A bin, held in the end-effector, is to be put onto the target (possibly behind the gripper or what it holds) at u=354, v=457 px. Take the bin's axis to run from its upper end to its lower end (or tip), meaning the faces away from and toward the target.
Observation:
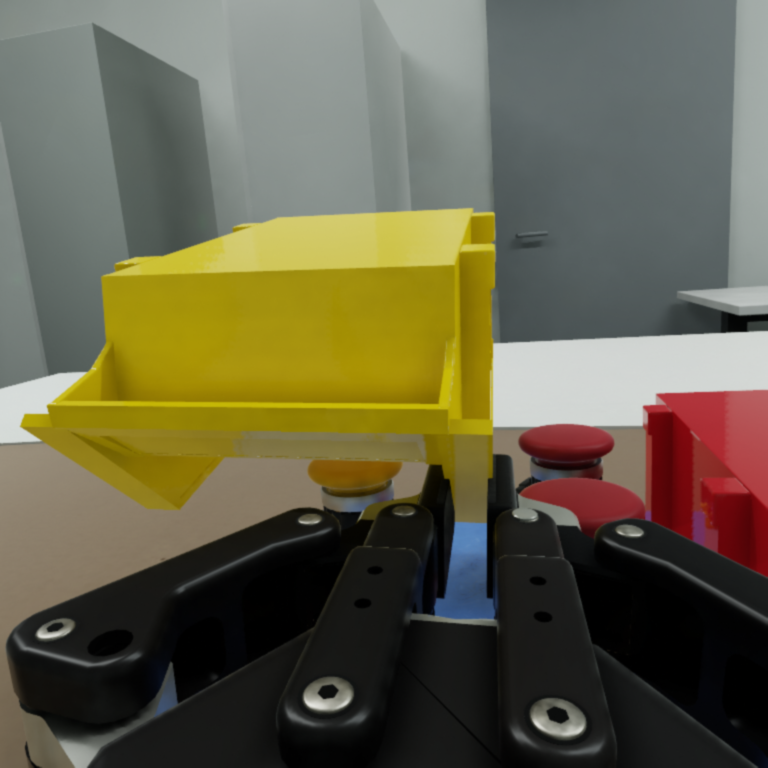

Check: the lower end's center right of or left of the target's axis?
right

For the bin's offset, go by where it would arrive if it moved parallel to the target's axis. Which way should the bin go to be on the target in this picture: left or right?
left

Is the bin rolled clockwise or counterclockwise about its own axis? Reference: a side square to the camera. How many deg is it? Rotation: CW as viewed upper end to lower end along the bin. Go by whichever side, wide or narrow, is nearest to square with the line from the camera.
clockwise, 14°

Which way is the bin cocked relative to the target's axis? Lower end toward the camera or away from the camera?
away

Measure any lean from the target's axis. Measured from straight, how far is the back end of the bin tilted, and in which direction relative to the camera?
10°, toward the camera
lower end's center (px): (357, 420)
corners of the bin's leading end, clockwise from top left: (285, 364), (493, 363), (492, 526), (145, 510)
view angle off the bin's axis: 66°
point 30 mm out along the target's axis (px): (347, 386)
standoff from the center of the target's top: 15 mm
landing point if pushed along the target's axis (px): (361, 456)
